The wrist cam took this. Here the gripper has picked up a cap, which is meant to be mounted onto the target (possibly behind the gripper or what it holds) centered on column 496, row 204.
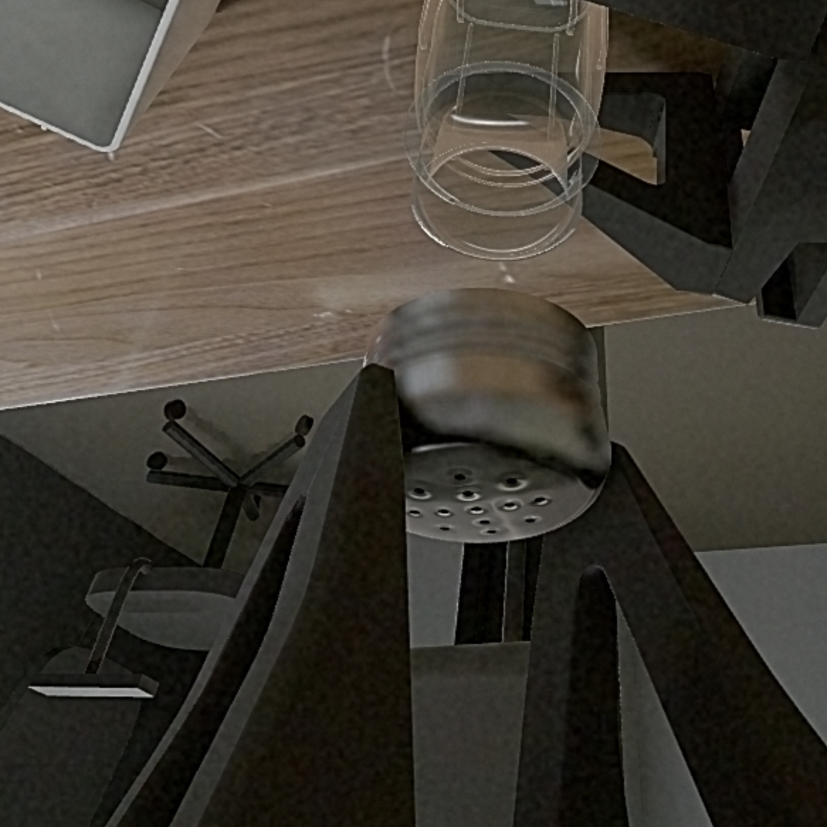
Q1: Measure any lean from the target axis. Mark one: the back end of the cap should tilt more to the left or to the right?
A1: left
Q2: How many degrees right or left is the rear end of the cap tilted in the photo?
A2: 3° right.
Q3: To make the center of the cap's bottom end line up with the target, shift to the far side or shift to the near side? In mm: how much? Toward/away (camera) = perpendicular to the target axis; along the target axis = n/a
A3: Near side, 1.8 mm
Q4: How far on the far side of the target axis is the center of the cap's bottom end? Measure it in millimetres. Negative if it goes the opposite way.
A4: 1.8
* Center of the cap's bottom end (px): x=481, y=359
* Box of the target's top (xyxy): [410, 139, 581, 261]
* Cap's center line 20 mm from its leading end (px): x=477, y=497
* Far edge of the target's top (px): x=490, y=261
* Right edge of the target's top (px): x=582, y=213
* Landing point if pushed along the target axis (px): x=496, y=212
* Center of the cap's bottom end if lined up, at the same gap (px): x=480, y=352
